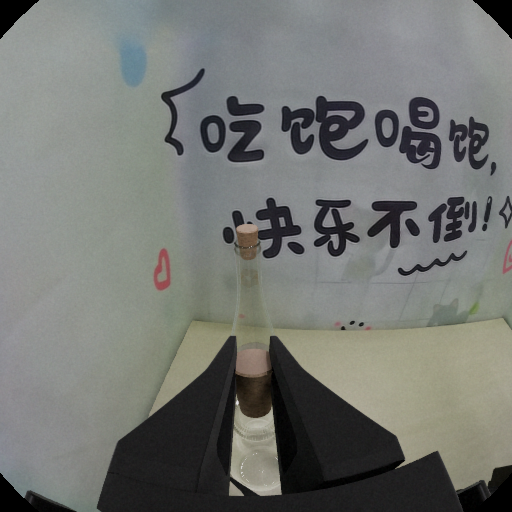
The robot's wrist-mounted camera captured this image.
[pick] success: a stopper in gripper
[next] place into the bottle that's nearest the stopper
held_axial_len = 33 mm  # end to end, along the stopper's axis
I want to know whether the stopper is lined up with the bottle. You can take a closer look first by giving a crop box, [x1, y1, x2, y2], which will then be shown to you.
[210, 350, 310, 450]
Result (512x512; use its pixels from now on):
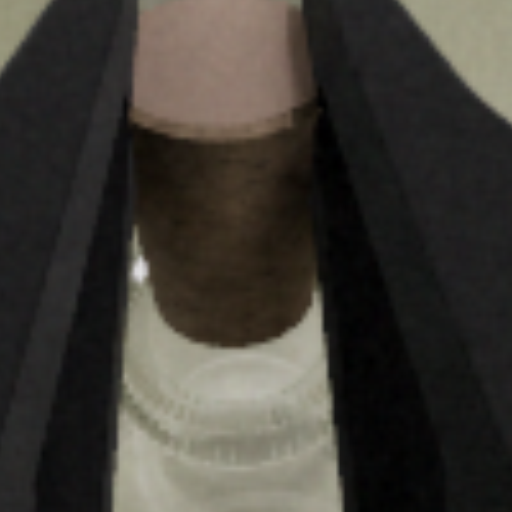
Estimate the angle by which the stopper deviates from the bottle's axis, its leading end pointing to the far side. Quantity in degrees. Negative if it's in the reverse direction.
-20
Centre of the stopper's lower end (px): [234, 296]
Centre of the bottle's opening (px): [235, 312]
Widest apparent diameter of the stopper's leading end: 161 px
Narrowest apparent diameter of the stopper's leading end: 110 px
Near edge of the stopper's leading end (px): [240, 353]
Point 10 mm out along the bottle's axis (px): [232, 278]
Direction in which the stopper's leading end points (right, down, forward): [0.03, 0.98, 0.18]
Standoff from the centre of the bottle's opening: 5.9 mm
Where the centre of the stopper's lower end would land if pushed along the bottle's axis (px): [236, 315]
